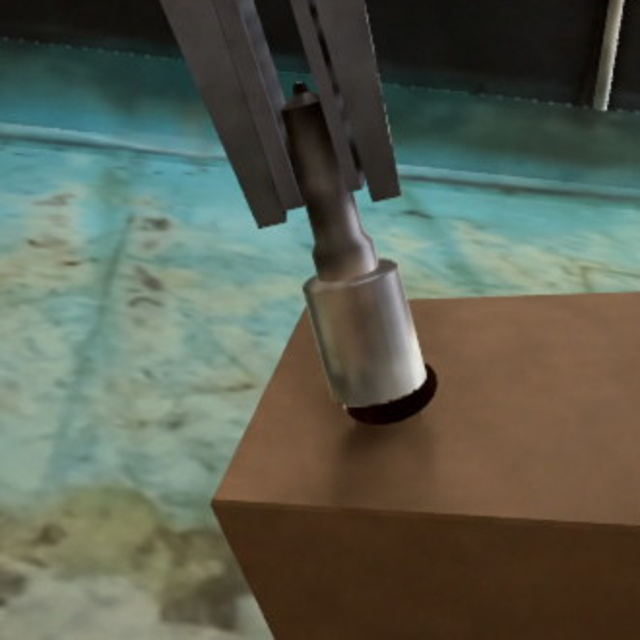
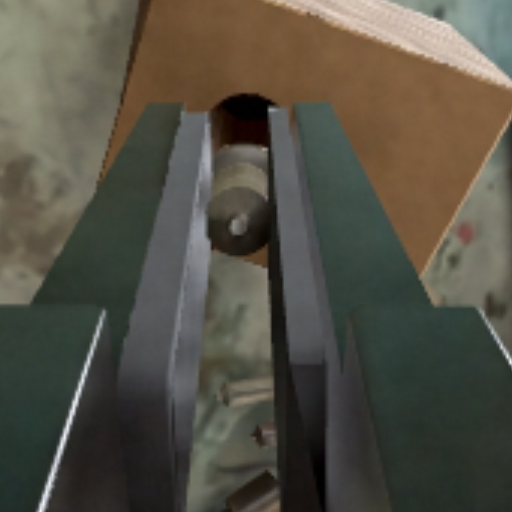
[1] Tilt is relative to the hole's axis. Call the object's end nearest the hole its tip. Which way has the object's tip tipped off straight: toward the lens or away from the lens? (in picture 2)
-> Away from the lens, by 21°.

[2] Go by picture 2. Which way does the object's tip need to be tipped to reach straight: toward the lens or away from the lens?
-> Toward the lens, by 21°.

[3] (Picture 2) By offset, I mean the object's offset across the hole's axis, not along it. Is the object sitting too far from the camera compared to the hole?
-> Yes

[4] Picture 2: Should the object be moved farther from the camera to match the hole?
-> No
